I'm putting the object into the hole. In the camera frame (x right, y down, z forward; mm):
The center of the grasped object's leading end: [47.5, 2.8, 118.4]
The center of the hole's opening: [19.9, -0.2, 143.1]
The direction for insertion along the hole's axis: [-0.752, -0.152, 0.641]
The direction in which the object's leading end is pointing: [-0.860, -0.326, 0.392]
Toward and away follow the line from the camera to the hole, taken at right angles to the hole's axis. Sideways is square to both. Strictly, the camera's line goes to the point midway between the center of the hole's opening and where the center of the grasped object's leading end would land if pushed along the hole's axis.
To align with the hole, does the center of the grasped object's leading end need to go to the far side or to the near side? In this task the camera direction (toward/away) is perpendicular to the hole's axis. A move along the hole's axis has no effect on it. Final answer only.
far side
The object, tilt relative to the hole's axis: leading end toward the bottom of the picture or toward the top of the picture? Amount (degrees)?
up, 9 deg
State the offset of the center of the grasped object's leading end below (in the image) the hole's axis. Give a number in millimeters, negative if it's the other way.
-2.5
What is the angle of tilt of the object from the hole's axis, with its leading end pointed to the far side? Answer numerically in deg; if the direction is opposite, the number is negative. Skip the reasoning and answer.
-16
